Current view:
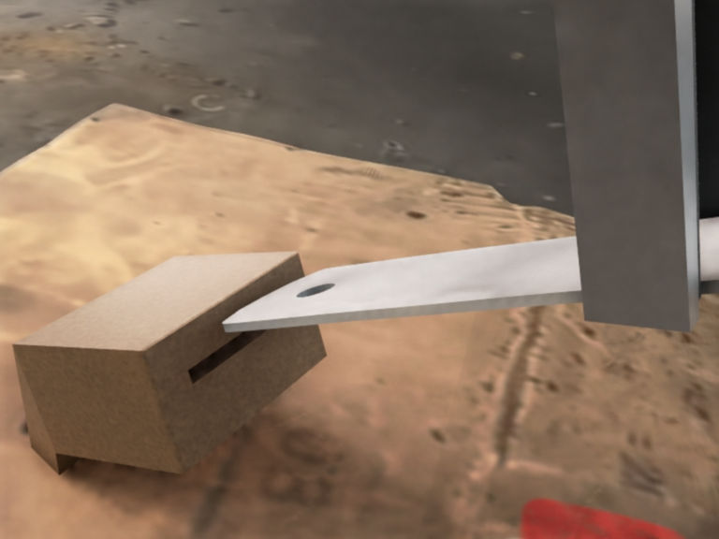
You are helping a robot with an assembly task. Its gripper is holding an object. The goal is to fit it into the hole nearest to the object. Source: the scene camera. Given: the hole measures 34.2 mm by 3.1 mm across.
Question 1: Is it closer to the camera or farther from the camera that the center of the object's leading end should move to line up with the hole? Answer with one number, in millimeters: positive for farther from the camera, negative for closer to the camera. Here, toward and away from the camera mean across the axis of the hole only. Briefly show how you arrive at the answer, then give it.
Leading end at (267, 299), hole at (245, 338)
Gap along the axis ≈ 3.2 mm
Pushed straight in, it lands at (256, 299)
Its miss has a component of 10.3 px farther from the camera
Scale that way ≈ 3.21 px/mm
Offset = 10.3 / 3.21 = 3.2 mm
So: -3.2

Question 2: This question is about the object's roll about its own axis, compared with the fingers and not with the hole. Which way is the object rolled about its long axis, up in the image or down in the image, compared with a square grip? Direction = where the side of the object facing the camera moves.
Up

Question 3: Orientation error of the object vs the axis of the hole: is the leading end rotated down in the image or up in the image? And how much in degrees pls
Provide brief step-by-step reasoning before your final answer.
Leading end at (267, 299)
50 mm back along its center line: (463, 278)
If it were straight, that would be at (479, 299)
The difference has a component of 19.8 px up in the image
At about 5.68 px/mm, that's 19.8 / 5.68 = 3.5 mm
Its rear end leans asin(3.5 / 50) = 4° that way, so its leading end points down in the image
So: Down, 4 deg

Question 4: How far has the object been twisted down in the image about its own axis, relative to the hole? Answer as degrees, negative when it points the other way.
-3

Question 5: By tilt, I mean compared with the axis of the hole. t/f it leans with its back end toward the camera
true

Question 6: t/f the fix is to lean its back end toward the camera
false
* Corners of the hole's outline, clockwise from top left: (187, 370), (290, 298), (294, 311), (192, 384)
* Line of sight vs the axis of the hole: 47 deg
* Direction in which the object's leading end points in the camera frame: [-0.75, 0.10, 0.66]
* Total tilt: 7 deg
